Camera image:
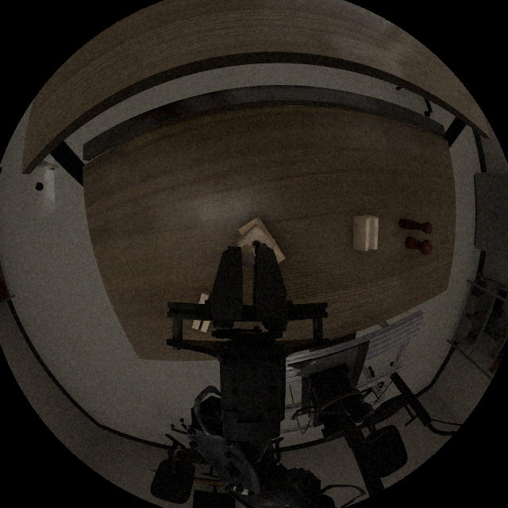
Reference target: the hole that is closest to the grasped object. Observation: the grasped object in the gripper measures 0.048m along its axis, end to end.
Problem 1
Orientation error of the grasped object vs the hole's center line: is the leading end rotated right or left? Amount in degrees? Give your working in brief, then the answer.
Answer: Leading end at (246, 249)
30 mm back along its center line: (247, 255)
If it were straight, that would be at (246, 258)
The difference has a component of 0.7 px right
At about 1.36 px/mm, that's 0.7 / 1.36 = 0.5 mm
Its tail end leans asin(0.5 / 30) = 1° that way, so its leading end points left
Answer: left, 1°

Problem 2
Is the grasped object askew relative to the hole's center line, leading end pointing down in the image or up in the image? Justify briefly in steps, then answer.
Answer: Leading end at (246, 249)
30 mm back along its center line: (247, 255)
If it were straight, that would be at (246, 258)
The difference has a component of 2.9 px up in the image
At about 1.31 px/mm, that's 2.9 / 1.31 = 2.2 mm
Its tail end leans asin(2.2 / 30) = 4° that way, so its leading end points down in the image
Answer: down

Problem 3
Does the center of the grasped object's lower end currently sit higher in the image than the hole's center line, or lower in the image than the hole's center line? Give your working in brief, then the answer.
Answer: Leading end at (246, 249), hole at (256, 244)
Gap along the axis ≈ 28.8 mm
Pushed straight in, it lands at (246, 243)
Its miss has a component of 1.7 px up in the image
Scale that way ≈ 0.94 px/mm
Offset = 1.7 / 0.94 = 1.8 mm
Answer: higher
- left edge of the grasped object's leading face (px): (241, 249)
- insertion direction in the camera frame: [-0.05, -0.25, 0.97]
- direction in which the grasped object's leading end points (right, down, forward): [-0.06, -0.17, 0.98]
